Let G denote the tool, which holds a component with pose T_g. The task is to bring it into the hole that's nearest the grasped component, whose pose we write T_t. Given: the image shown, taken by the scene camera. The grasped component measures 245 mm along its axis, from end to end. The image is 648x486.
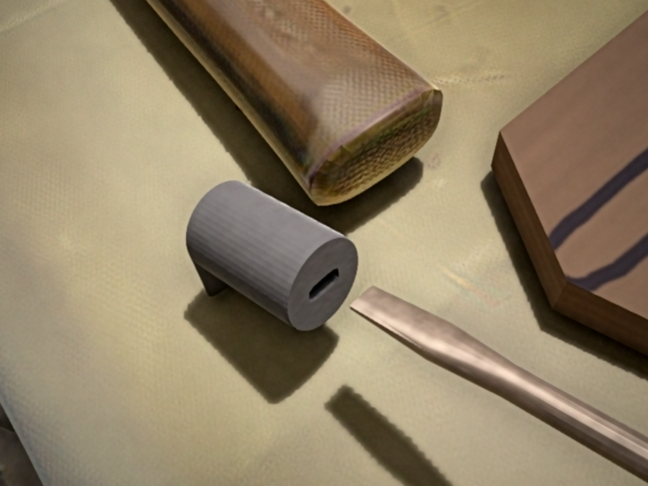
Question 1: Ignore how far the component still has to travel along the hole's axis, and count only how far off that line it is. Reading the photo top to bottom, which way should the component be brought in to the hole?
Toward the bottom
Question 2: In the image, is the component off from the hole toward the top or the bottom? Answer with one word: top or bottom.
top
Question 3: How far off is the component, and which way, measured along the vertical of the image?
2 mm toward the top
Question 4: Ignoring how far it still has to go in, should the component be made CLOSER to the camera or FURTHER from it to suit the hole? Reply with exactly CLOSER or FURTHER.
FURTHER
